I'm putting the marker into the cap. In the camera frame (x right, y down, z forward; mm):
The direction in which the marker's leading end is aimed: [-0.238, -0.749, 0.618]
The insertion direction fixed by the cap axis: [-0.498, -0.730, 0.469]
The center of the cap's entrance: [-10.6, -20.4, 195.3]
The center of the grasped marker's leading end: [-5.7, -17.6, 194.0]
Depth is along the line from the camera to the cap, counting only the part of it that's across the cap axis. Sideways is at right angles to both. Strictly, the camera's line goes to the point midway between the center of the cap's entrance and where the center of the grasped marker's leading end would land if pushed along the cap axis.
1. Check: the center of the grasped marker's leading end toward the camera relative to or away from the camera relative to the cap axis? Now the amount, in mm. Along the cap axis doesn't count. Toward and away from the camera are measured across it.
away, 1 mm
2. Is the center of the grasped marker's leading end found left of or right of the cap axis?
right
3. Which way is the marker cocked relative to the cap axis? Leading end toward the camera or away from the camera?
away
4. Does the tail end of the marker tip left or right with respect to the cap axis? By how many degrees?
left, 12.8°
